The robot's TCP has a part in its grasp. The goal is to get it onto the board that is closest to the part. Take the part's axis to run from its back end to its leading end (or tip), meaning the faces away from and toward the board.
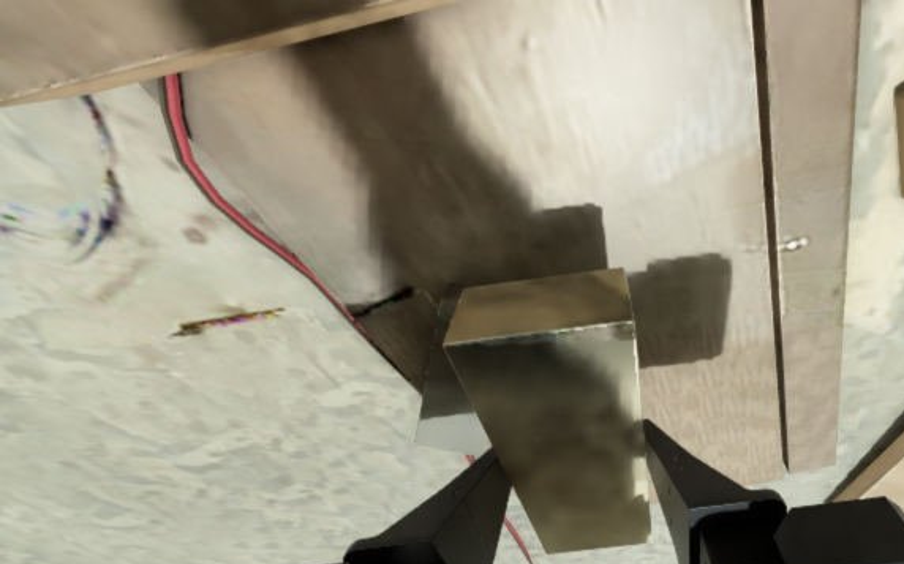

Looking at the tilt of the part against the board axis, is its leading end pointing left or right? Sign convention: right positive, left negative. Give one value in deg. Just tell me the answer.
1
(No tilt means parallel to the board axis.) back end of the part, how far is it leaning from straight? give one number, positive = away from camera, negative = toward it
+2°
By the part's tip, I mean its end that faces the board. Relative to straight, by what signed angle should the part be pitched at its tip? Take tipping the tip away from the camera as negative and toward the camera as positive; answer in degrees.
-2°
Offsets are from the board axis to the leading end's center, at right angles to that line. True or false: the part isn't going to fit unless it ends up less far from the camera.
False
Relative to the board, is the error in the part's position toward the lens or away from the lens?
Toward the lens
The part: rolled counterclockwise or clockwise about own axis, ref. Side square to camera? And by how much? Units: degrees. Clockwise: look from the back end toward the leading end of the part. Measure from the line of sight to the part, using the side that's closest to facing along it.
Counterclockwise, 9°
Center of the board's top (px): [592, 363]
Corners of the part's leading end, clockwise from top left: [462, 287], [624, 265], [645, 489], [548, 500]
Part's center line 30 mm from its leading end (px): [577, 465]
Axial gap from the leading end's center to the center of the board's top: 50.7 mm
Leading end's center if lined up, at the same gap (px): [597, 426]
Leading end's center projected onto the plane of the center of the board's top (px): [575, 350]
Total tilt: 2°
